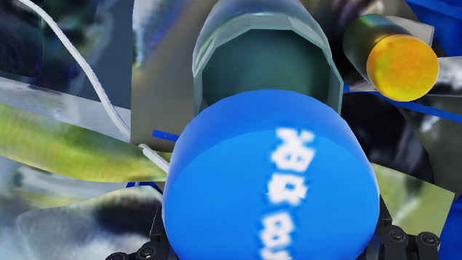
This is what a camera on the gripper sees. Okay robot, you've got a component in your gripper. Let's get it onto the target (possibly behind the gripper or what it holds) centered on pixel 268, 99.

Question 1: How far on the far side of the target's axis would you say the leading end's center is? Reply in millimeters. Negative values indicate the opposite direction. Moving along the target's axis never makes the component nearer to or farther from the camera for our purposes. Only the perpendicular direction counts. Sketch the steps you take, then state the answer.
Leading end at [266, 174], target at [268, 99]
Gap along the axis ≈ 32.1 mm
Pushed straight on, it lands at [263, 138]
Its miss has a component of 37.5 px away from the camera
Scale that way ≈ 2.06 px/mm
Offset = 37.5 / 2.06 = 18.2 mm
Final answer: 18.2
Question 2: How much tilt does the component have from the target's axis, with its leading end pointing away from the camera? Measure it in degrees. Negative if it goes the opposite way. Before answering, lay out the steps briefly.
Leading end at [266, 174]
30 mm back along its center line: [272, 229]
If it were straight, that would be at [271, 221]
The difference has a component of 7.6 px away from the camera
At about 2.56 px/mm, that's 7.6 / 2.56 = 3.0 mm
Its back end leans asin(3.0 / 30) = 6° that way, so its leading end points toward the camera
Final answer: -6
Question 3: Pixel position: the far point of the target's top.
[276, 166]
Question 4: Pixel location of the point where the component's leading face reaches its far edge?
[275, 244]
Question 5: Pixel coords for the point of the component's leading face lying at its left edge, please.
[171, 185]
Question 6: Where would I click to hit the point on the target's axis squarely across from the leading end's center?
[273, 130]
